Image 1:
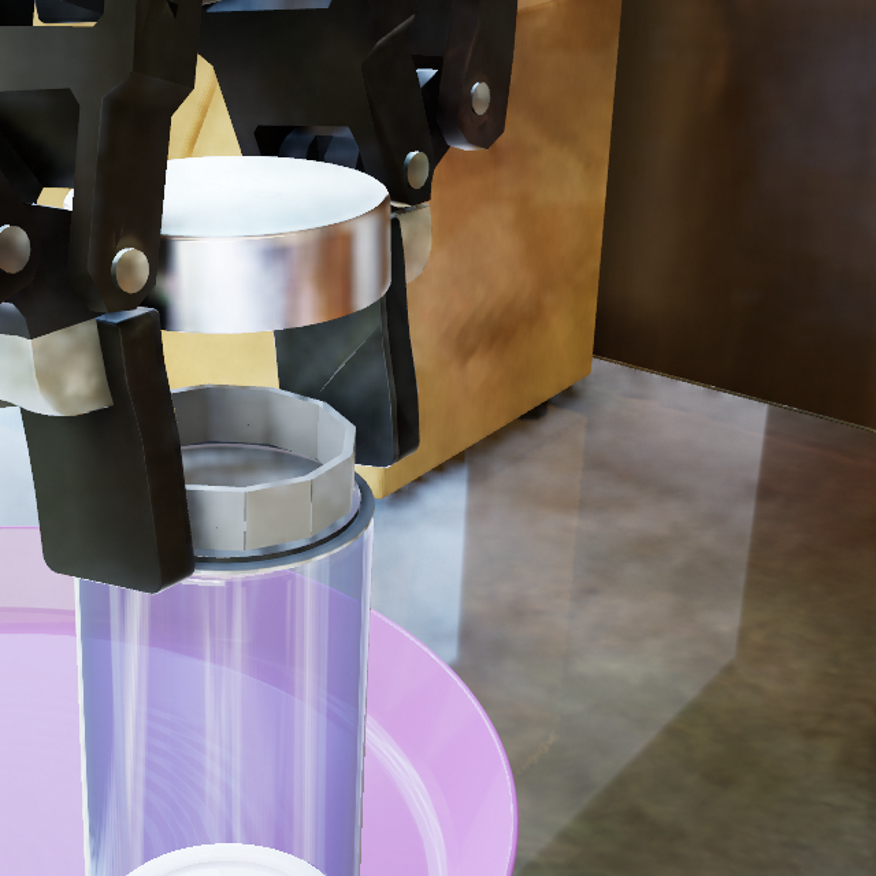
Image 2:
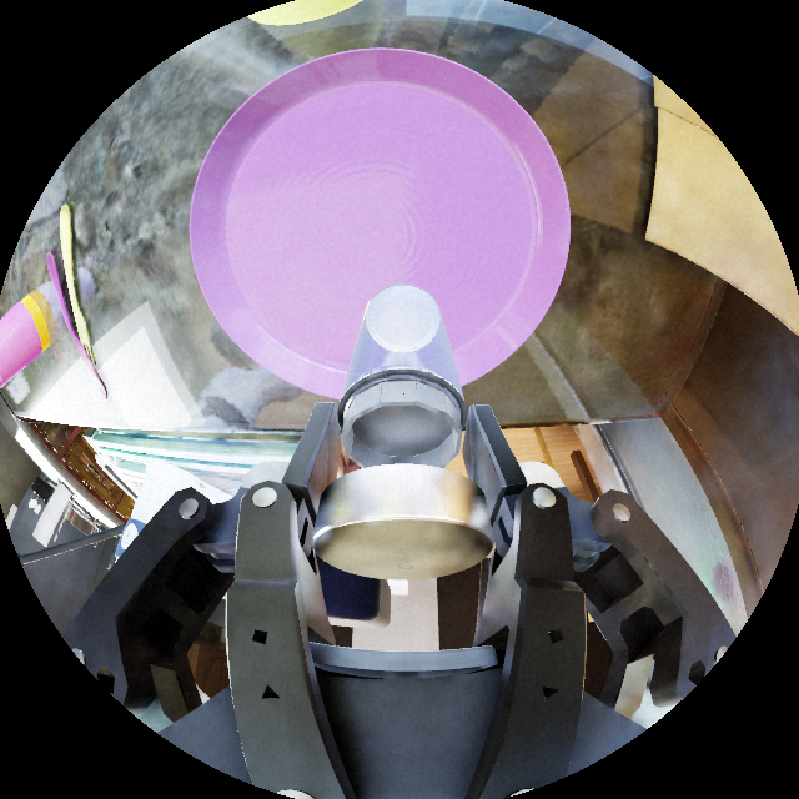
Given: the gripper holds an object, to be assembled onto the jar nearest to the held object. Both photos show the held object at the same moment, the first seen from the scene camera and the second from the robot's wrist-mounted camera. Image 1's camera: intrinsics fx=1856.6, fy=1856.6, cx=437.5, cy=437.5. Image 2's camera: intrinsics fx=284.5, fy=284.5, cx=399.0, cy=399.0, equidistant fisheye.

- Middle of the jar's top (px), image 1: [224, 434]
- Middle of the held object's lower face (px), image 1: [231, 282]
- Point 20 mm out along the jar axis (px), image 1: [225, 300]
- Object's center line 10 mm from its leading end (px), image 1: [228, 211]
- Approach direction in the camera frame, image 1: [-0.05, 0.91, 0.41]
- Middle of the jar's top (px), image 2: [402, 446]
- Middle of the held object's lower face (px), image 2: [403, 514]
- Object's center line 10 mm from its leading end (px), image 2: [402, 548]
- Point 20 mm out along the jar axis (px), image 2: [401, 504]
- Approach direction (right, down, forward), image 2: [0.01, -0.66, 0.75]
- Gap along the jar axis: 22.7 mm
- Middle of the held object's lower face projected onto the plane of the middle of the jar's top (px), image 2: [403, 447]
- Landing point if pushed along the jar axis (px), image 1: [230, 434]

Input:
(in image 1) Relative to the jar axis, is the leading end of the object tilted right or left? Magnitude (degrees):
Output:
2° right

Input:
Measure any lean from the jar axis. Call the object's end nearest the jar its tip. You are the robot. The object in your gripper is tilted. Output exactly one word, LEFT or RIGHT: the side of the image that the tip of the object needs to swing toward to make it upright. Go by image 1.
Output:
LEFT

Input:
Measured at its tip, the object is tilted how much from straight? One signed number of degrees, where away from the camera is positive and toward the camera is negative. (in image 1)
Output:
-2°

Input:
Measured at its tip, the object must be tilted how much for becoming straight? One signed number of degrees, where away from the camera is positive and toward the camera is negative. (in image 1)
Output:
+2°

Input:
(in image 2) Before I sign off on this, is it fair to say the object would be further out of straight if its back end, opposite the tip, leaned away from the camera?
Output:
No
